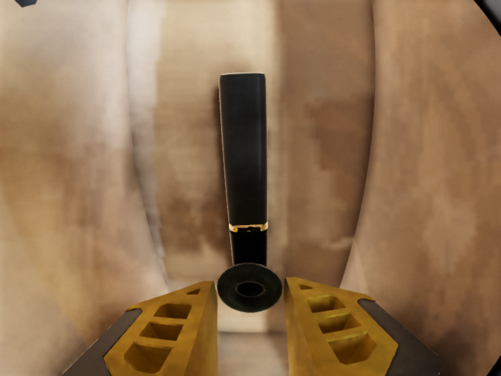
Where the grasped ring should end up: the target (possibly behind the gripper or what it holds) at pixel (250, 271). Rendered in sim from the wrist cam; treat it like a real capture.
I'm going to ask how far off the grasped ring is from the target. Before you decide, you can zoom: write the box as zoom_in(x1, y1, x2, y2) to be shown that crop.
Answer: zoom_in(160, 220, 300, 360)
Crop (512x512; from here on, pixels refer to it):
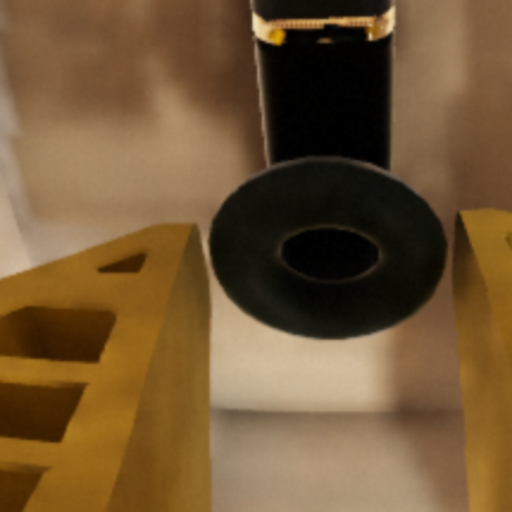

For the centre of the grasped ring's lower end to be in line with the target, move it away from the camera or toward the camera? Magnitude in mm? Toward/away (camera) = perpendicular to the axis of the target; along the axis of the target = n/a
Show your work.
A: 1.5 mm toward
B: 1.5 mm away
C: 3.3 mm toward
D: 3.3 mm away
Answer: Leading end at (328, 235), target at (330, 187)
Gap along the axis ≈ 4.6 mm
Pushed straight on, it lands at (327, 207)
Its miss has a component of 19.6 px away from the camera
Scale that way ≈ 5.99 px/mm
Offset = 19.6 / 5.99 = 3.3 mm
So: C

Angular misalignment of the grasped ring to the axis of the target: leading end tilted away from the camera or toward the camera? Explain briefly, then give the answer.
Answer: If it were straight, the grasped ring would be seen about 47° from end-on
It's seen about 45° from end-on
Its back end leans 47 - 45 = 2° toward the camera, so its leading end points away from the camera
So: Away

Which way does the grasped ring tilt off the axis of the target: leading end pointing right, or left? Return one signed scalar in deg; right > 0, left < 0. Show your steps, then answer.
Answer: Leading end at (328, 235)
10 mm back along its center line: (329, 301)
If it were straight, that would be at (330, 303)
The difference has a component of 0.0 px right
At about 9.58 px/mm, that's 0.0 / 9.58 = 0.0 mm
Its back end leans asin(0.0 / 10) = 0° that way
So: 0

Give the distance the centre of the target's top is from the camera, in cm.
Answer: 9.8 cm

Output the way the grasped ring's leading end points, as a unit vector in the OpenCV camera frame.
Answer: [-0.02, -0.36, 0.93]
